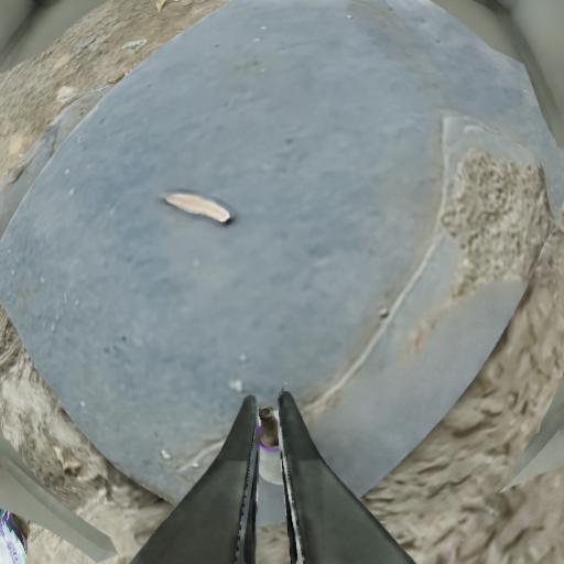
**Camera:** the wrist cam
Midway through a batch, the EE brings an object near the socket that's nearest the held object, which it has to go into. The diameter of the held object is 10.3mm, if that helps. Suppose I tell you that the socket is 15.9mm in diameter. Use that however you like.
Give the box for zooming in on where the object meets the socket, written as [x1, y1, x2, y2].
[180, 400, 300, 520]
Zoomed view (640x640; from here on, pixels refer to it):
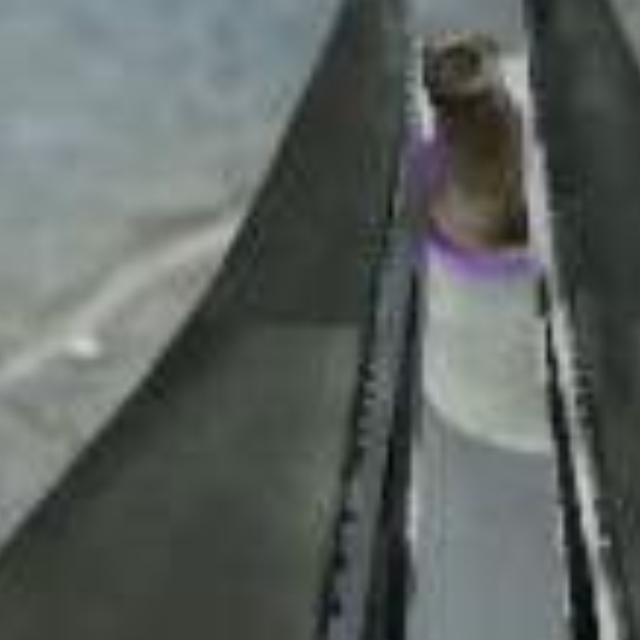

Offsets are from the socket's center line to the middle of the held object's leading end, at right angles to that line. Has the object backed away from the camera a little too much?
No

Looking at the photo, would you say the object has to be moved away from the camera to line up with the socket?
Yes
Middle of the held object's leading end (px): (499, 204)
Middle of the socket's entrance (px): (496, 184)
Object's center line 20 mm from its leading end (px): (463, 76)
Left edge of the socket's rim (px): (408, 207)
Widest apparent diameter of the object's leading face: 128 px
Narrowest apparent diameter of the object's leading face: 108 px
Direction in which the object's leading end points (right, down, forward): [0.10, 0.84, 0.53]
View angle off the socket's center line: 28 degrees
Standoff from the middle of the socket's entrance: 12 mm
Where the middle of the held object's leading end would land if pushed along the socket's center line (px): (518, 264)
